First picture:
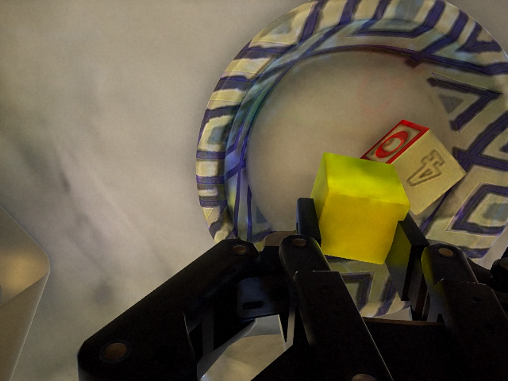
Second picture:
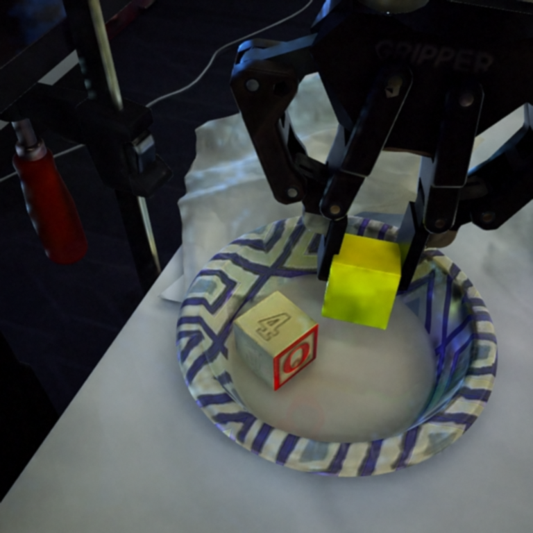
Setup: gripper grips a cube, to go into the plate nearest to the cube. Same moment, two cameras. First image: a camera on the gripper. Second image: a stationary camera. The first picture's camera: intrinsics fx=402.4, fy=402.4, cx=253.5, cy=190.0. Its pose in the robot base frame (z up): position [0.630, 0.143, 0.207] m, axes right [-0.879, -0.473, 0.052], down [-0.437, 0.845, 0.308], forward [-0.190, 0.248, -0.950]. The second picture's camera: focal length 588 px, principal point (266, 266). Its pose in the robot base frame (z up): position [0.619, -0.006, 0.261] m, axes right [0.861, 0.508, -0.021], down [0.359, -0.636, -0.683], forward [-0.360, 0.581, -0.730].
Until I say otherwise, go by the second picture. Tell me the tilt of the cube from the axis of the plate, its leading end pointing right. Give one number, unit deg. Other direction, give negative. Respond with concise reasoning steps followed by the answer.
Leading end at (355, 305)
20 mm back along its center line: (363, 270)
If it were straight, that would be at (359, 277)
The difference has a component of 3.8 px right
At about 2.24 px/mm, that's 3.8 / 2.24 = 1.7 mm
Its tail end leans asin(1.7 / 20) = 5° that way, so its leading end points left
So: -5
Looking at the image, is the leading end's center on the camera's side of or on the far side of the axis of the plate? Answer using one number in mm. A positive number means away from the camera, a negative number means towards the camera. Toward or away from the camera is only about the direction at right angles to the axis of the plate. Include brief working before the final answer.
The second picture: leading end at (355, 305), plate at (333, 318)
The first picture: leading end at (348, 187), plate at (366, 175)
Let g be the gap along the axis, d the offset away from the second picture's camera, and s the offset to the right in the second picture
s ≈ 9.2 mm
In the second picture it looks 7.1 mm out along the axis: 0.62 g + 0.78 d - 0.02 s = 7.1
In the first picture it looks 8.8 mm across the axis (down is positive): 0.85 d + 0.52 s = 8.8
Solving: g = 5.8 mm, d = 4.7 mm
So: 4.7
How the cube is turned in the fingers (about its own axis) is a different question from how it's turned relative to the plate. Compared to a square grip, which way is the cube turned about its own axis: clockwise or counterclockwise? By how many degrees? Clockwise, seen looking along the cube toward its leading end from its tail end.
clockwise, 9 degrees
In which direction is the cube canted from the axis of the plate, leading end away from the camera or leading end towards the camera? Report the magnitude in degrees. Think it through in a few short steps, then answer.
If it were straight, the cube would be seen about 40° from end-on
It's seen about 57° from end-on
Its tail end leans 57 - 40 = 17° away from the camera, so its leading end points towards the camera
So: towards, 17 degrees
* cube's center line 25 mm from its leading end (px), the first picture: (356, 223)
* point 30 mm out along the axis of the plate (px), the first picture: (392, 197)
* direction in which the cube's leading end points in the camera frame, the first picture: [0.08, -0.55, 0.83]
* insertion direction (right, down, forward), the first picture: [-0.05, -0.31, 0.95]
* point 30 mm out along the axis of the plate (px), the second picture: (338, 276)
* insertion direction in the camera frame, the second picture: [0.02, 0.68, 0.73]
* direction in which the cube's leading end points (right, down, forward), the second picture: [-0.12, 0.85, 0.52]
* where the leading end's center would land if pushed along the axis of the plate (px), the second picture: (354, 313)
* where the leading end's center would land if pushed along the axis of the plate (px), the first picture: (344, 183)
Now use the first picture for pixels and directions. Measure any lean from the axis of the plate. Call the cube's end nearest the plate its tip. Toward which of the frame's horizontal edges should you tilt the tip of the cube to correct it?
Toward the bottom edge
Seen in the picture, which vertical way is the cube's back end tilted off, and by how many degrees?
Down, 16°
